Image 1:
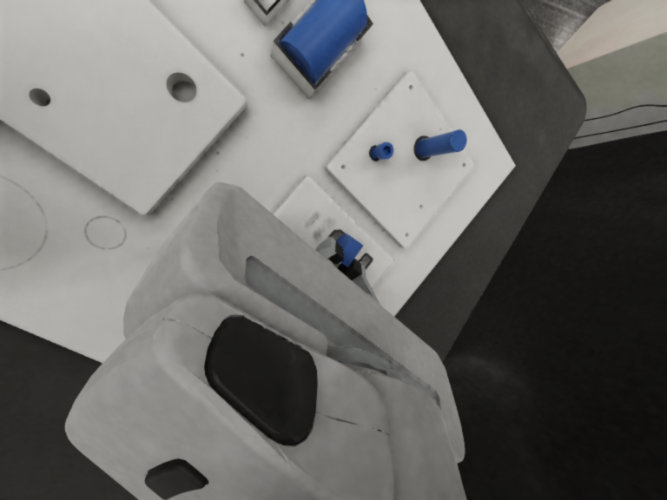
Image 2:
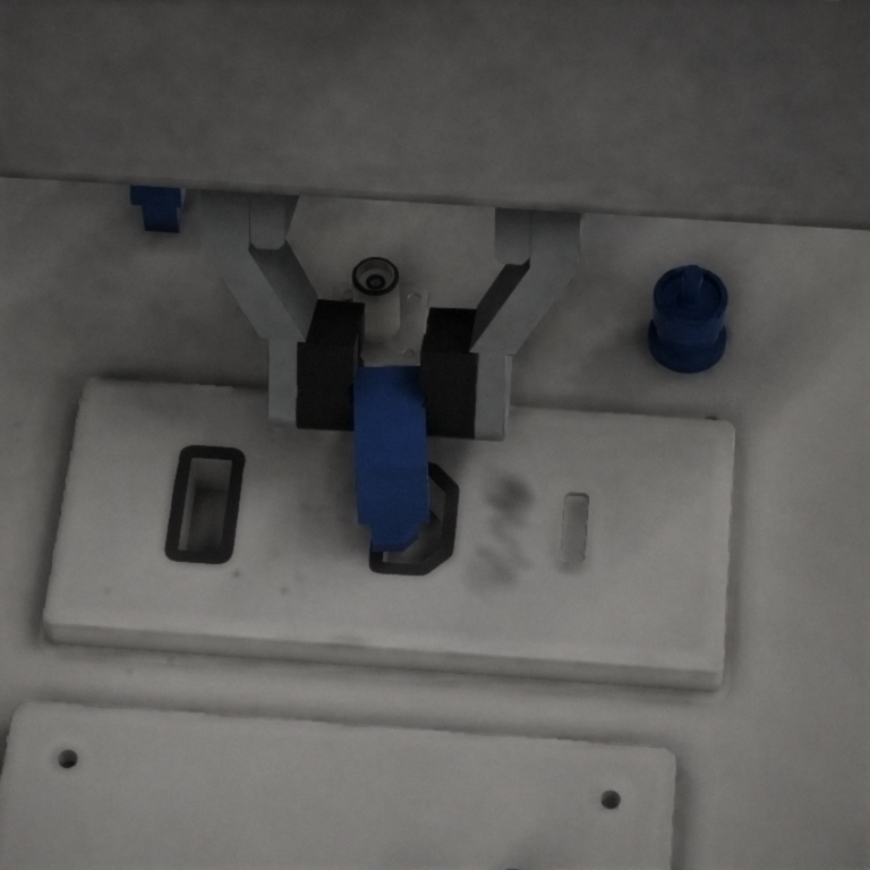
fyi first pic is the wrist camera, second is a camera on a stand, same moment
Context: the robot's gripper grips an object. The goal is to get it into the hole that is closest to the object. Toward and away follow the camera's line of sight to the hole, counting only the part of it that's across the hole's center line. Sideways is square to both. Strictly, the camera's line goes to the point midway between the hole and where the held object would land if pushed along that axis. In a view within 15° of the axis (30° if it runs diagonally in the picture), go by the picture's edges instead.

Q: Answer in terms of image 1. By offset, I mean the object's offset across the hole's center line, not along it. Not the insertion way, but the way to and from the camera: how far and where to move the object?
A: 3.5 mm closer to the camera
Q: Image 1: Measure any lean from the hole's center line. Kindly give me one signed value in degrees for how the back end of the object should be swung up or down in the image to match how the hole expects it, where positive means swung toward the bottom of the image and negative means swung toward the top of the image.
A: -3.8°
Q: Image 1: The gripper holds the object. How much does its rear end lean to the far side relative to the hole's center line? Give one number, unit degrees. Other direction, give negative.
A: -0.3
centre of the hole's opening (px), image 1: (334, 241)
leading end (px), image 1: (339, 244)
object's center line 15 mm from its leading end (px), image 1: (344, 248)
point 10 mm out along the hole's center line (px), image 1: (338, 243)
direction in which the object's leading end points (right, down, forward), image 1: [-0.29, -0.27, 0.92]
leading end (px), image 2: (394, 509)
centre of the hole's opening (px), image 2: (414, 517)
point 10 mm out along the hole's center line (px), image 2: (414, 487)
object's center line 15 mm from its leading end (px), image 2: (392, 458)
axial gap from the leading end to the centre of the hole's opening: 0.0034 m
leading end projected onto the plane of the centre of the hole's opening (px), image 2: (394, 519)
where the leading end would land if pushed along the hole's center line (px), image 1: (337, 243)
